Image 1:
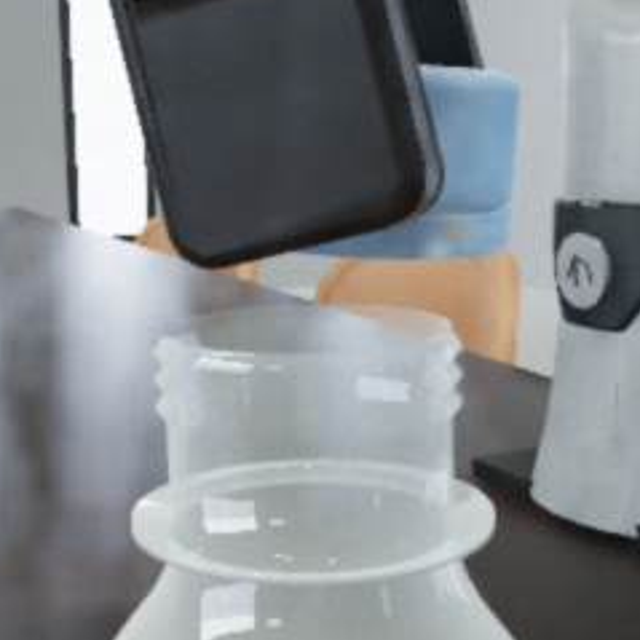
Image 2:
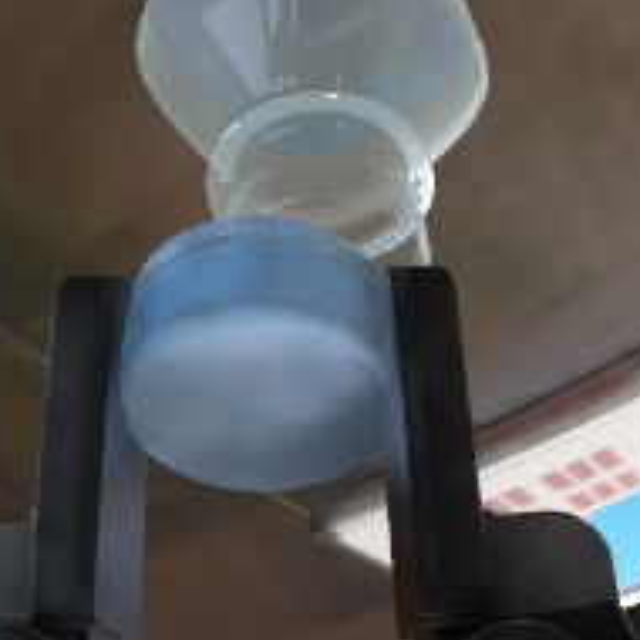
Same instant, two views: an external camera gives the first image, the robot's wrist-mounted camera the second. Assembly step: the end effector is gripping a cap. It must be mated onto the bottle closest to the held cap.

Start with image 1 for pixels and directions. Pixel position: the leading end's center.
(337, 234)
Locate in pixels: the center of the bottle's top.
(306, 333)
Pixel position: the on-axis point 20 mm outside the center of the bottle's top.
(300, 103)
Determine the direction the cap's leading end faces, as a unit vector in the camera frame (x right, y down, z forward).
[-0.06, 0.99, 0.16]
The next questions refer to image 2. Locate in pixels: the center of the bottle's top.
(325, 271)
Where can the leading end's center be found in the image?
(260, 316)
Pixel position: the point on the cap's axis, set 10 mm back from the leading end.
(258, 378)
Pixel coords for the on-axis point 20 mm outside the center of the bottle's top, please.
(331, 401)
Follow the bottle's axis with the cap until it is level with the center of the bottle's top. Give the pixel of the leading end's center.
(262, 268)
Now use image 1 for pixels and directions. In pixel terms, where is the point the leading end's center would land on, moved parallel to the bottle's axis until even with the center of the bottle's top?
(339, 318)
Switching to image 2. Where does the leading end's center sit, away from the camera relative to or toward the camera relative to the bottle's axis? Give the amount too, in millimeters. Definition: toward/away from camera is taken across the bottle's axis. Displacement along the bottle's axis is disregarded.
0.6 mm toward
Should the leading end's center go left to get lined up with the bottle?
No
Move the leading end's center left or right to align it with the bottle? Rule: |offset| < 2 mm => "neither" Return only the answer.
Right
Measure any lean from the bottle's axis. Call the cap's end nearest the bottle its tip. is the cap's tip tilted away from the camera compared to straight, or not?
yes
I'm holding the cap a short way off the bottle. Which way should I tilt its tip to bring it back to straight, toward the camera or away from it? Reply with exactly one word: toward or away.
toward
